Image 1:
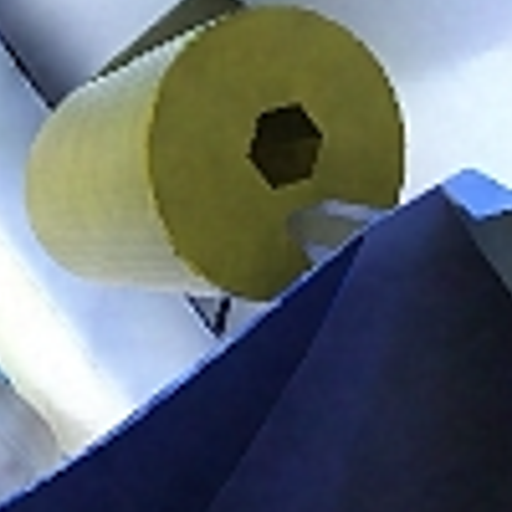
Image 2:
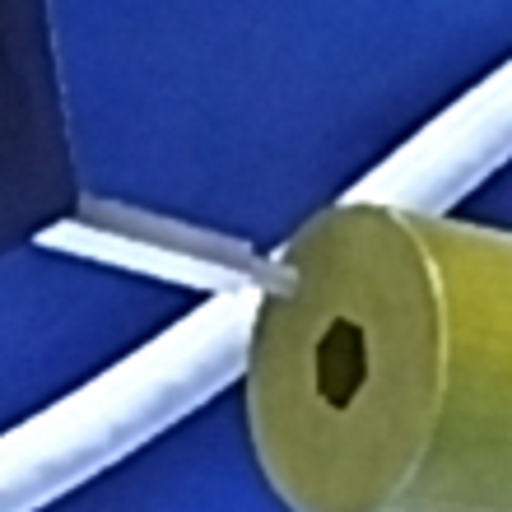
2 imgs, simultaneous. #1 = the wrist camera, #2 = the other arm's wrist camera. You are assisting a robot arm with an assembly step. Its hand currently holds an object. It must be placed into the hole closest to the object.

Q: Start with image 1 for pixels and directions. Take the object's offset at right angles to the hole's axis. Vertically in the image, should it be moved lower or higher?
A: Higher
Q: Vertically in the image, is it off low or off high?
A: Low
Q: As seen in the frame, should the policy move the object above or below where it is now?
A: Above
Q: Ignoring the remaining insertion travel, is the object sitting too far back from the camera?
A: No.
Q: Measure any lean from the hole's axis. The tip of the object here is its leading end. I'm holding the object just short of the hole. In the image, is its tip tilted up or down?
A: Up
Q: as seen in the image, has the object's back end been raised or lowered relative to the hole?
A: it's been lowered.
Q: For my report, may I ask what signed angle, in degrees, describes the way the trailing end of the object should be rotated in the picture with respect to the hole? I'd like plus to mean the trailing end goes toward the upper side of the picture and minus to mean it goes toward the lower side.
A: +7°
